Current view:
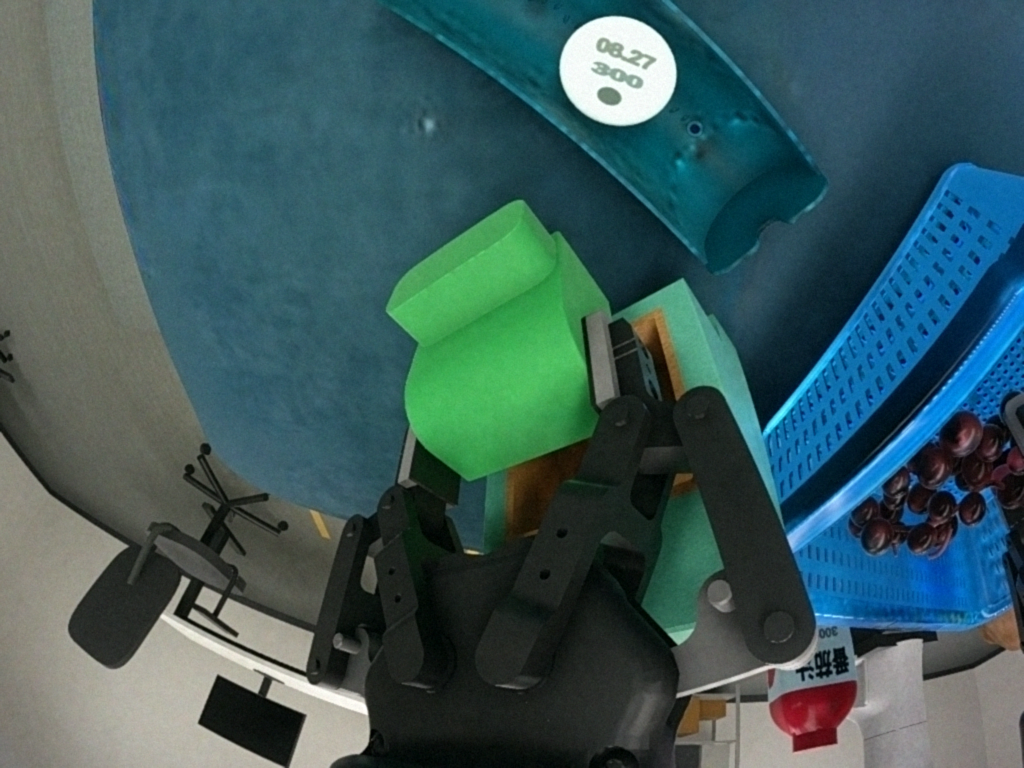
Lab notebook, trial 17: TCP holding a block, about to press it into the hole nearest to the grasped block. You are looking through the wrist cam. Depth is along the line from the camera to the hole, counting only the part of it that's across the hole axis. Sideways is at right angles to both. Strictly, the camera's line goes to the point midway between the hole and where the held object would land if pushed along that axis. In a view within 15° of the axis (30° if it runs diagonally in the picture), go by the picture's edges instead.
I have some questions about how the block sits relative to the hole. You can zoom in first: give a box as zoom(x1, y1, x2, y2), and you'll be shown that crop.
zoom(430, 150, 880, 600)
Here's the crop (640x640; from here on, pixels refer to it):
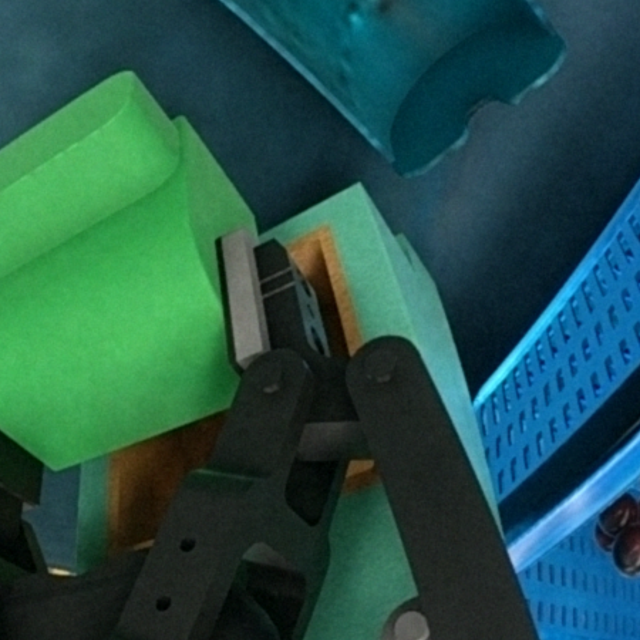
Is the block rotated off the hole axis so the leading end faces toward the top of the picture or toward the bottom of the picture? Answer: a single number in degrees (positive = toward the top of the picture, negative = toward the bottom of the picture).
-6.3
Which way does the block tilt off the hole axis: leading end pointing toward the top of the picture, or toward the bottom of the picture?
Down
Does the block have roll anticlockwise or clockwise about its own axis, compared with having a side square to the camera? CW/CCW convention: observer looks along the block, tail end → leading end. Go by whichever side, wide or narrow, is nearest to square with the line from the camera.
Clockwise
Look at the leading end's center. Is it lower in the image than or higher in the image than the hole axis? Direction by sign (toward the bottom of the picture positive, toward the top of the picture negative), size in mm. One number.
0
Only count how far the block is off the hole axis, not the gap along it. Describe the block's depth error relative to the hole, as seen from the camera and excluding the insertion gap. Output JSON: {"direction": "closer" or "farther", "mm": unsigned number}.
{"direction": "farther", "mm": 19}
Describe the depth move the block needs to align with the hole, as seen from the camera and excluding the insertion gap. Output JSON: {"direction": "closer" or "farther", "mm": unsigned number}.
{"direction": "closer", "mm": 19}
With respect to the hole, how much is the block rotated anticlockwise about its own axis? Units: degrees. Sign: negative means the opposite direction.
1.5
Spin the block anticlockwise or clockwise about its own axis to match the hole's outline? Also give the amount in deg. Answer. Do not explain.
1.5 degrees clockwise
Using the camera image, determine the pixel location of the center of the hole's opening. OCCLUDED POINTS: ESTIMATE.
(224, 390)
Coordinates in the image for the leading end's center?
(159, 336)
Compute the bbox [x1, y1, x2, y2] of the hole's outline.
[117, 238, 374, 549]
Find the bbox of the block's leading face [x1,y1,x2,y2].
[53, 214, 281, 472]
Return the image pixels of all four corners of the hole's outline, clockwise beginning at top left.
(122, 339), (319, 238), (374, 466), (117, 549)
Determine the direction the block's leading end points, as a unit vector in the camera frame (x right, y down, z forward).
[0.58, 0.60, 0.55]
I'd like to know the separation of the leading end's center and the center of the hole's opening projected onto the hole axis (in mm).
12
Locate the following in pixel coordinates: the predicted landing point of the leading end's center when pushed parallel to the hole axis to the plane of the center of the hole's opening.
(186, 359)
